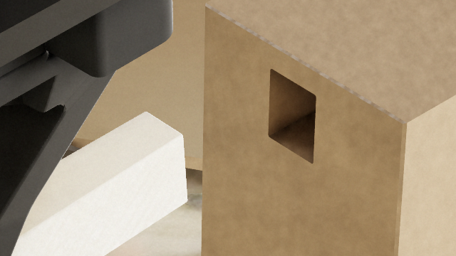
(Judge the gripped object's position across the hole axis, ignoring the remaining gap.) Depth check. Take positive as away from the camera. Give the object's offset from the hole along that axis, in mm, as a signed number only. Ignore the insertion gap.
-2.2

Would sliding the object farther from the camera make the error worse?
No

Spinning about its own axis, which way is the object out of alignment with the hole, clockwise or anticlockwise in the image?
It's out anticlockwise.

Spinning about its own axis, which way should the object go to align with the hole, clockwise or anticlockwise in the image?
It should go clockwise.

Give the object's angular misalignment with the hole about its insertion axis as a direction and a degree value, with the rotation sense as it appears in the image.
anticlockwise 3 deg

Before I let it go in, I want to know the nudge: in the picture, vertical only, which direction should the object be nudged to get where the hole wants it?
Down

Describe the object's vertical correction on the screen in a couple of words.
Move it down

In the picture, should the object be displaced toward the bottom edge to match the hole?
Yes

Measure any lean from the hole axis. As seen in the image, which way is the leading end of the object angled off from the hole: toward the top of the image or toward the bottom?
top

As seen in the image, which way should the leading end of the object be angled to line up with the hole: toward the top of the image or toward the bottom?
bottom

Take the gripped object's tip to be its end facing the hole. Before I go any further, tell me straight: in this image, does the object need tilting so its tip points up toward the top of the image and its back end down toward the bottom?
No
